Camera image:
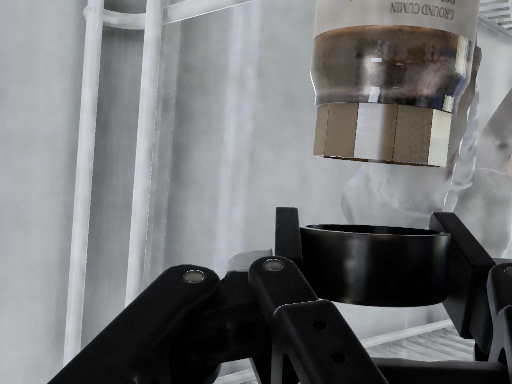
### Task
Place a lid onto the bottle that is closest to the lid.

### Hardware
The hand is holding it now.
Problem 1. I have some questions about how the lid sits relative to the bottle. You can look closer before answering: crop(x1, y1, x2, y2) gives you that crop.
crop(260, 80, 500, 320)
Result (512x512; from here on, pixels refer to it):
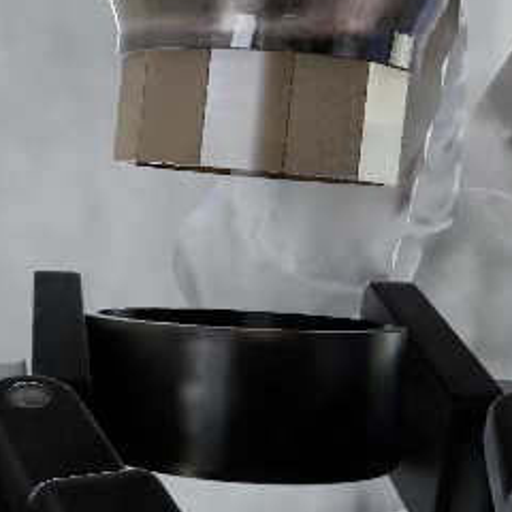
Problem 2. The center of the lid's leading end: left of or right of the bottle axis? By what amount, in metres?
0.0001 m right
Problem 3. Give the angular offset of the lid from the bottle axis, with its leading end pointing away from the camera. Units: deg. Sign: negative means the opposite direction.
+2
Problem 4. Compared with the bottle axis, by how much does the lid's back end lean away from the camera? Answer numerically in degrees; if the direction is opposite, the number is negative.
-2
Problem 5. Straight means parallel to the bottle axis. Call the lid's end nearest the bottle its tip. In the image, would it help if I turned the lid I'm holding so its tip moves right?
Yes
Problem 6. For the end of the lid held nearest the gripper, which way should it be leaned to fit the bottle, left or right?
left
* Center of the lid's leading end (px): x=239, y=318
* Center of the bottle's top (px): x=252, y=175
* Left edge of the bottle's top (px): x=114, y=164
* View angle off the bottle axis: 88 degrees
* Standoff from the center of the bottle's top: 0.0200 m
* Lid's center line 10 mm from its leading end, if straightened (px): x=232, y=388
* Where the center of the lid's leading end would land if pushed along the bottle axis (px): x=253, y=175
